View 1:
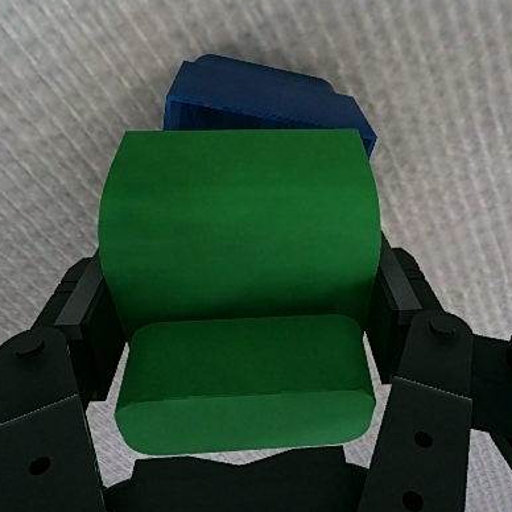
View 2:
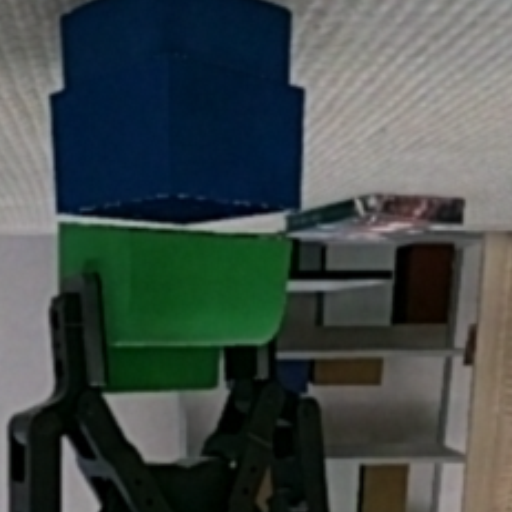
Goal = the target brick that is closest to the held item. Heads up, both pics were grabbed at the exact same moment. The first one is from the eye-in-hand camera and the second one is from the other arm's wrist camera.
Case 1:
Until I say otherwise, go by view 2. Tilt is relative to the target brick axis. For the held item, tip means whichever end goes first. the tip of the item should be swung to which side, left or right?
left

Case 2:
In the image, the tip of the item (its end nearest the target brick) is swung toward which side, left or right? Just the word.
right

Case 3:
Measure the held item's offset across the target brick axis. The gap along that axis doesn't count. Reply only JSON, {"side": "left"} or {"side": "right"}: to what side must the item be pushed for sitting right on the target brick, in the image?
{"side": "right"}

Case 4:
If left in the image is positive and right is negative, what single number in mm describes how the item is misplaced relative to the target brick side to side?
+2 mm

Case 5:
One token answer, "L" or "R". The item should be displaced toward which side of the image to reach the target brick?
R

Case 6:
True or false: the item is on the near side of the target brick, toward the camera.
True

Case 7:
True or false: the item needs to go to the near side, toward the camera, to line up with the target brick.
False

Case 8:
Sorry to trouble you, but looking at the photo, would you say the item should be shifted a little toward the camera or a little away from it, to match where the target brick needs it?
away

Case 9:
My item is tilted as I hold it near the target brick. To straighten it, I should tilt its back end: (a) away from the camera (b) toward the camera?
b

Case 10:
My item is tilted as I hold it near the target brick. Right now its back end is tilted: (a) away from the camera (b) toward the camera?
a
